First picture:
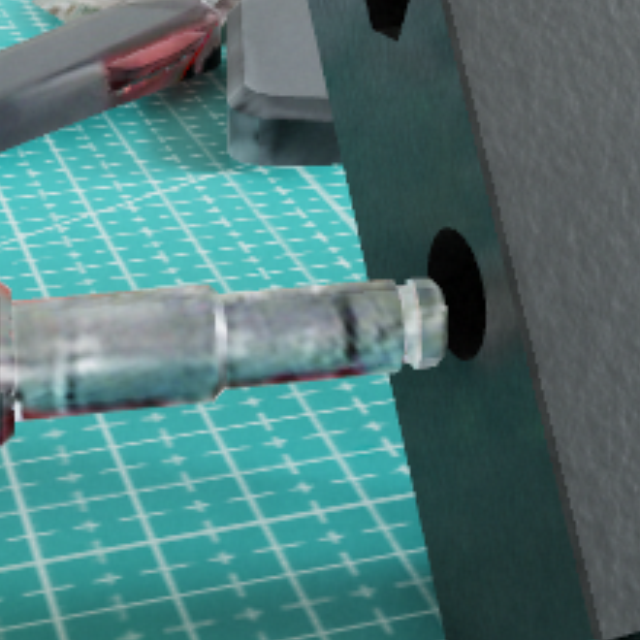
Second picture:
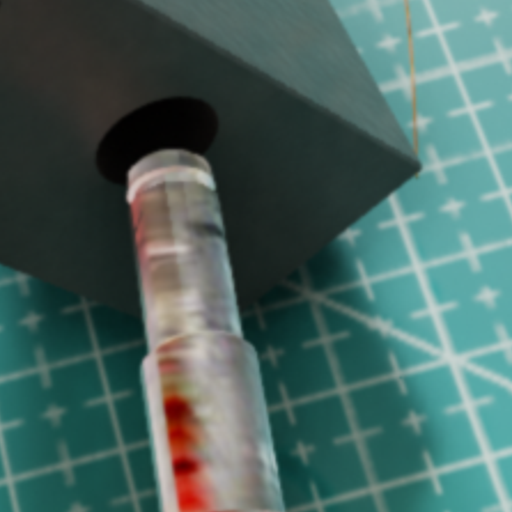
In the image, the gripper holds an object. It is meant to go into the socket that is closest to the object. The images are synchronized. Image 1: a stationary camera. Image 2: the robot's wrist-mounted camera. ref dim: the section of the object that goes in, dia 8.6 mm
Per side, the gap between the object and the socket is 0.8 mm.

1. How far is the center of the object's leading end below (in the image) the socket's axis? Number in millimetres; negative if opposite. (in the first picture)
1.8
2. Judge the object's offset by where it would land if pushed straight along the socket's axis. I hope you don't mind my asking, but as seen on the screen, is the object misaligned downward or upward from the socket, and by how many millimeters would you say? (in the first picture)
Downward, 1.8 mm
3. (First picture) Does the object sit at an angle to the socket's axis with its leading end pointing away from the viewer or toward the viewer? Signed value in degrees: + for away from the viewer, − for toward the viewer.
-12.3
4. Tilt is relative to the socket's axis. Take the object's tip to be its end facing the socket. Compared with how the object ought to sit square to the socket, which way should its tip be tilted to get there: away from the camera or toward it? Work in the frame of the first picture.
Away from the camera
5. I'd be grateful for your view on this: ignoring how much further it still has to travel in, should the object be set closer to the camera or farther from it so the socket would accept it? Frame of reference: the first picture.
closer
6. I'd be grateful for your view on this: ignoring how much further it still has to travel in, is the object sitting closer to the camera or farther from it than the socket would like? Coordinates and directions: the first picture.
farther
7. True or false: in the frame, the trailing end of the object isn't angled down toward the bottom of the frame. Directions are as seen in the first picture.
True
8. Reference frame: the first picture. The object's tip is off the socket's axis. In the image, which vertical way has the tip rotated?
Down
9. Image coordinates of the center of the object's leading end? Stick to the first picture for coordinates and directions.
[440, 321]
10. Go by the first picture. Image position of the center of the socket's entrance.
[456, 293]
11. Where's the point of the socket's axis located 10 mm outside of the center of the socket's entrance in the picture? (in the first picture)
[336, 316]
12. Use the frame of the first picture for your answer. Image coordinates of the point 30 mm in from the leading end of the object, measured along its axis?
[40, 358]
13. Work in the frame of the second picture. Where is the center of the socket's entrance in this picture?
[157, 142]
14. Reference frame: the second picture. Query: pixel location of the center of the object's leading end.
[167, 169]
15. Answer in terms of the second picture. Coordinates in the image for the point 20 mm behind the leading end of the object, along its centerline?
[203, 392]
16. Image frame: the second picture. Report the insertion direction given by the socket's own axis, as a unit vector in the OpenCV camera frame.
[-0.37, -0.74, 0.56]
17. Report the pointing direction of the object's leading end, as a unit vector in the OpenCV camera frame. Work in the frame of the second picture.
[-0.14, -0.81, 0.57]
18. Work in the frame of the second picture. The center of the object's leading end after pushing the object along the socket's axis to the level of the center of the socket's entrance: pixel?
[161, 156]
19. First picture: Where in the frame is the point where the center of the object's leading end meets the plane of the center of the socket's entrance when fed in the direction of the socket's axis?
[456, 318]
